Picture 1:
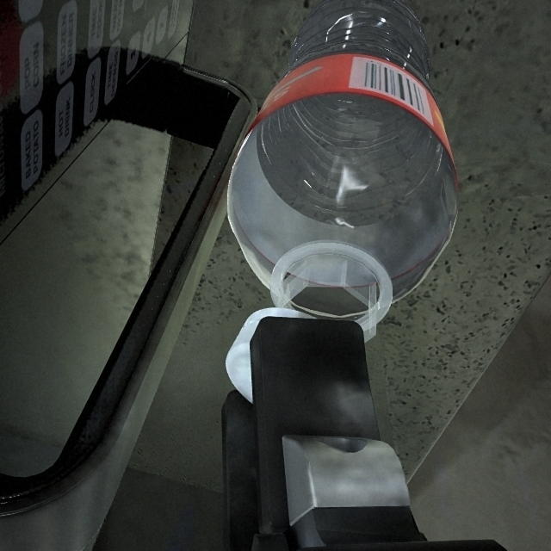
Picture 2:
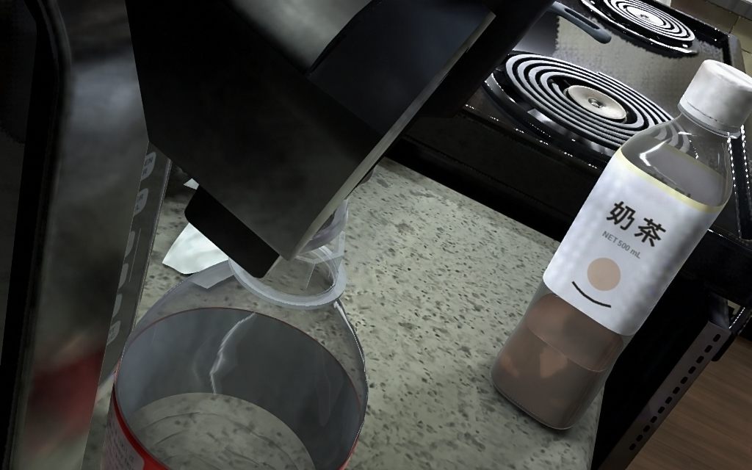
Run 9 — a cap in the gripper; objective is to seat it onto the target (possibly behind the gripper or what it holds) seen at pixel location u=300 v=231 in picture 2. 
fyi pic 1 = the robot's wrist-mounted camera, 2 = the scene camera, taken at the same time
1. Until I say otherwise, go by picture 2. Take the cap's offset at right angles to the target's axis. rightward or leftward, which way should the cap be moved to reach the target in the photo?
rightward
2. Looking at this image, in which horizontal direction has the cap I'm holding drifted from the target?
To the left.
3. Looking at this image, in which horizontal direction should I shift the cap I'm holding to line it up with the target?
To the right.
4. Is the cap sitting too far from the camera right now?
No
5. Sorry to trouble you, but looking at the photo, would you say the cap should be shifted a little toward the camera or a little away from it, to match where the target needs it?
away
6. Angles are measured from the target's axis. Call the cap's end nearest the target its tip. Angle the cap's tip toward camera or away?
toward
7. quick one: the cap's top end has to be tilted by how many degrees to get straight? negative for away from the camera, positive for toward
-11°
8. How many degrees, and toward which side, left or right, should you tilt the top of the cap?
16 degrees, right
